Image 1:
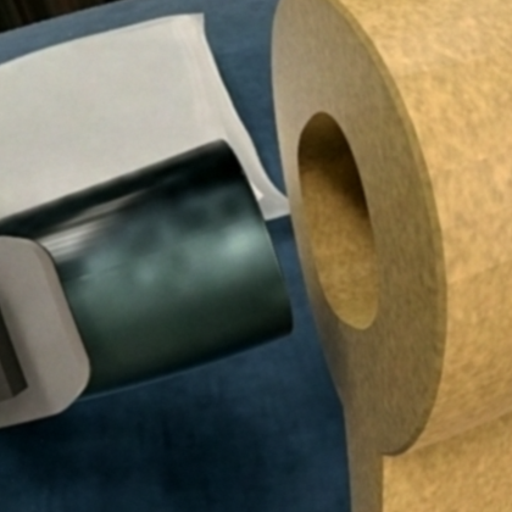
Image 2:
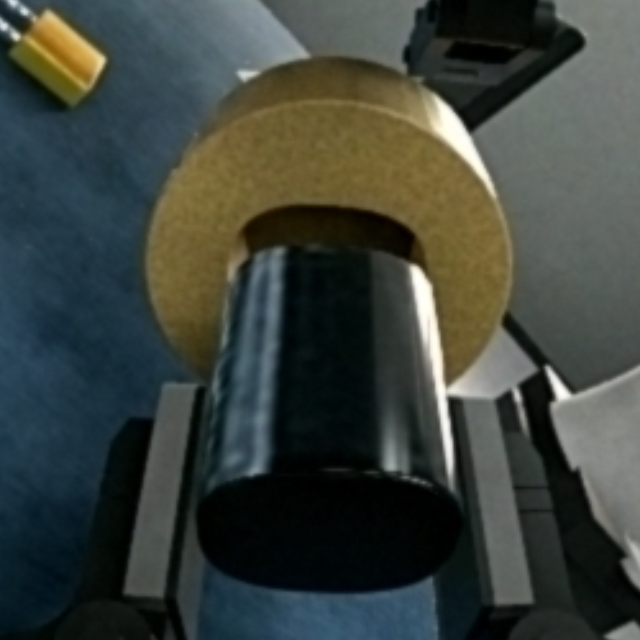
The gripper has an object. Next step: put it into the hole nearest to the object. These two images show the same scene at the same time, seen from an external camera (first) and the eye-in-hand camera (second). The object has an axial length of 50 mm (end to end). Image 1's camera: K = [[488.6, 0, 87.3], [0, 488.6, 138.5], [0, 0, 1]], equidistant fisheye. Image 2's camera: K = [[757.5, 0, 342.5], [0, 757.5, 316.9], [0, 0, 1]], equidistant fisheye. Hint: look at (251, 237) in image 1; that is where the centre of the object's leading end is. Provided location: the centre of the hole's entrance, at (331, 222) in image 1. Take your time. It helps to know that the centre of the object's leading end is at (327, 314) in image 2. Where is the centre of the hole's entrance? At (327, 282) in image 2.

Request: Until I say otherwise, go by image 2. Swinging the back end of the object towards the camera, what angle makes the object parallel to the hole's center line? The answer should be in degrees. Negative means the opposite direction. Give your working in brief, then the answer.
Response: If it were straight, the object would be seen about 31° from end-on
It's seen about 40° from end-on
Its back end leans 40 - 31 = 9° away from the camera, so its leading end points towards the camera
So: 9

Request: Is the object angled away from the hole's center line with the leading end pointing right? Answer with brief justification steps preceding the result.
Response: Leading end at (327, 314)
30 mm back along its center line: (328, 438)
If it were straight, that would be at (323, 416)
The difference has a component of 6.2 px right
At about 6.49 px/mm, that's 6.2 / 6.49 = 1.0 mm
Its back end leans asin(1.0 / 30) = 2° that way, so its leading end points left
So: no

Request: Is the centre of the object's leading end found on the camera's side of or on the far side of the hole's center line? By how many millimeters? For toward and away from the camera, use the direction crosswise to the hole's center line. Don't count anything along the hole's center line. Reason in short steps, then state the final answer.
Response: Image 2: leading end at (327, 314), hole at (327, 282)
Image 1: leading end at (251, 237), hole at (331, 222)
Let g be the gap along the axis, d the offset away from image 2's camera, and s the offset to the right in image 2
s ≈ 0.4 mm
In image 2 it looks 5.9 mm out along the axis: 0.48 g + 0.88 d = 5.9
In image 1 it looks 12.8 mm out along the axis: 0.97 g - 0.01 d - 0.25 s = 12.8
Solving: g = 13.3 mm, d = -0.5 mm
So: camera's side, 0.5 mm
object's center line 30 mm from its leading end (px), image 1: (74, 298)
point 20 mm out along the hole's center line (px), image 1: (210, 249)
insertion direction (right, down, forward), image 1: [0.96, -0.21, -0.20]
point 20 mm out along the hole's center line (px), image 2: (324, 336)
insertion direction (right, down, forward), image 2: [0.01, -0.52, 0.85]
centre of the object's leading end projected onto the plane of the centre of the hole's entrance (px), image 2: (329, 280)
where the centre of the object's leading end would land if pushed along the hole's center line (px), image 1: (331, 219)
